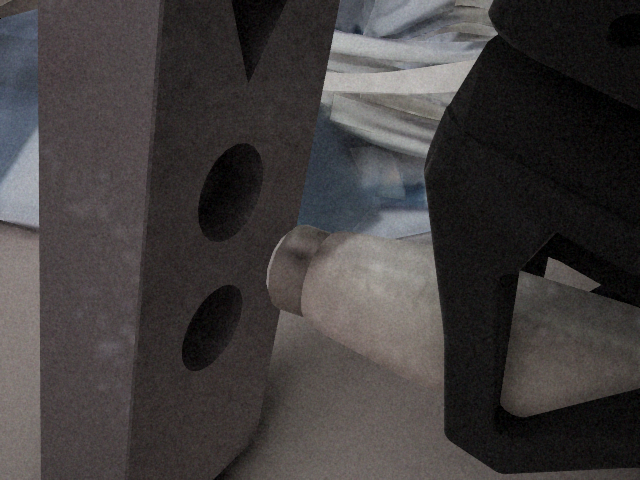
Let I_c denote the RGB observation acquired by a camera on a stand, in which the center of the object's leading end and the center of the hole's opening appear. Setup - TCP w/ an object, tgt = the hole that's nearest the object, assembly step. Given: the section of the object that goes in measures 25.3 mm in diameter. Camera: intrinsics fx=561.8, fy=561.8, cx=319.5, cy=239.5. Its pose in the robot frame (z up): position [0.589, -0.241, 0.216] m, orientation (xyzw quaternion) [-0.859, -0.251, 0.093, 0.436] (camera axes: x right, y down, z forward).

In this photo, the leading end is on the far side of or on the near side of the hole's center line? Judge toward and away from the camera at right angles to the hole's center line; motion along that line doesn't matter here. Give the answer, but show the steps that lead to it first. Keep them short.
Leading end at (287, 264), hole at (232, 193)
Gap along the axis ≈ 25.5 mm
Pushed straight in, it lands at (209, 230)
Its miss has a component of 6.7 px to the near side
Scale that way ≈ 1.96 px/mm
Offset = 6.7 / 1.96 = 3.4 mm
Answer: near side
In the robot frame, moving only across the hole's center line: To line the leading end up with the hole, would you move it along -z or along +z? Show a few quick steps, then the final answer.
Move toward the bottom of the picture ≈ -12.0 mm, along [0.00, -0.67, -0.74]
Move to the far side ≈ 3.4 mm, along [0.00, 0.74, -0.67]
z: -12.0 × -0.74 + 3.4 × -0.67 = 6.6 mm
Answer: +z
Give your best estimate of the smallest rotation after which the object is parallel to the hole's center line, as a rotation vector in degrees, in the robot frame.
[0, 6, 0]
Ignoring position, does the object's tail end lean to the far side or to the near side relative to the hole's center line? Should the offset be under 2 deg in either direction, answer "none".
near side
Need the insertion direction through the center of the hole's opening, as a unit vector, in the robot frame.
[-1.00, 0.00, 0.00]
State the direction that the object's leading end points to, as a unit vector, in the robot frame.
[-1.00, 0.00, -0.10]
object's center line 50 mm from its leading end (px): (476, 330)
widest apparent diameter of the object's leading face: 82 px
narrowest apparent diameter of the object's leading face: 39 px
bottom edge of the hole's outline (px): (212, 241)
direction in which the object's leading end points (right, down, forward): [-0.86, -0.27, 0.44]
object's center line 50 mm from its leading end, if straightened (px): (472, 346)
